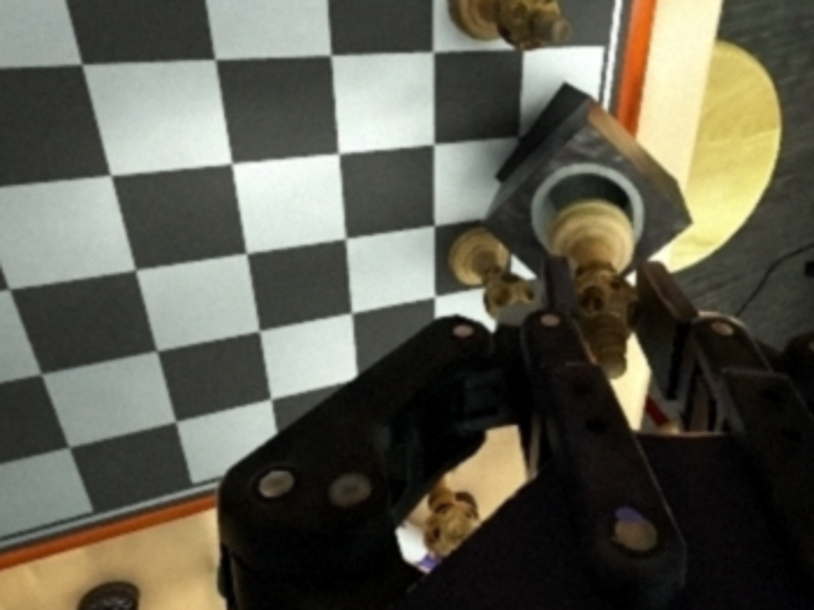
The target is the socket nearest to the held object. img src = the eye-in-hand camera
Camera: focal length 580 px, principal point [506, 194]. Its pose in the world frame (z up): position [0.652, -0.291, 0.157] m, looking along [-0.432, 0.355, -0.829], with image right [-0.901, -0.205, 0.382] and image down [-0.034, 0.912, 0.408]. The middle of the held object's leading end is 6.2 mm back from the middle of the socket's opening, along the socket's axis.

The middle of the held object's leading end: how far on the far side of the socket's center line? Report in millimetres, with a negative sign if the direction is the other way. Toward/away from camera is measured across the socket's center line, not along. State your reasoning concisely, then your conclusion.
Leading end at [589, 234], socket at [586, 216]
Gap along the axis ≈ 6.2 mm
Pushed straight in, it lands at [589, 227]
Its miss has a component of 10.7 px further from the camera
Scale that way ≈ 2.59 px/mm
Offset = 10.7 / 2.59 = 4.1 mm
=> 4.1
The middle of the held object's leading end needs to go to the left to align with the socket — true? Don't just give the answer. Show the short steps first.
Leading end at [589, 234], socket at [586, 216]
Gap along the axis ≈ 6.2 mm
Pushed straight in, it lands at [589, 227]
Its miss has a component of 3.6 px to the right
Scale that way ≈ 2.82 px/mm
Offset = 3.6 / 2.82 = 1.3 mm
=> Yes
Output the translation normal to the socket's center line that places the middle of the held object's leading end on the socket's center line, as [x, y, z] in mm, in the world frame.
[1.7, -3.8, -1.1]
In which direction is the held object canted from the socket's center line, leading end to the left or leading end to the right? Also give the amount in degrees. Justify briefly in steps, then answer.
Leading end at [589, 234]
50 mm back along its center line: [606, 321]
If it were straight, that would be at [584, 307]
The difference has a component of 23.2 px to the right
At about 3.76 px/mm, that's 23.2 / 3.76 = 6.2 mm
Its back end leans asin(6.2 / 50) = 7° that way, so its leading end points to the left
=> 7° left
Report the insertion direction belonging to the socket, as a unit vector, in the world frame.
[-0.53, 0.00, -0.85]
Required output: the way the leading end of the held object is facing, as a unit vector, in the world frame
[-0.41, -0.06, -0.91]
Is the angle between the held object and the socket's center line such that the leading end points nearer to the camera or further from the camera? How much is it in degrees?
5° nearer
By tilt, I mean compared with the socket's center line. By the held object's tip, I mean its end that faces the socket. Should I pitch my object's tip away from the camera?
Yes.
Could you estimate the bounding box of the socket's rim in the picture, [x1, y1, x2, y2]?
[540, 172, 633, 258]
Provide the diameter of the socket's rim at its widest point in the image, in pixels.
94
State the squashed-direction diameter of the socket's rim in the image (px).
85
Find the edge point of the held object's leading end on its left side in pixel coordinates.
[547, 233]
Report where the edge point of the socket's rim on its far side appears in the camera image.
[583, 258]
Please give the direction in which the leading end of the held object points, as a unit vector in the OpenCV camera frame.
[0.04, -0.41, 0.91]
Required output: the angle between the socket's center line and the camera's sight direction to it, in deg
21
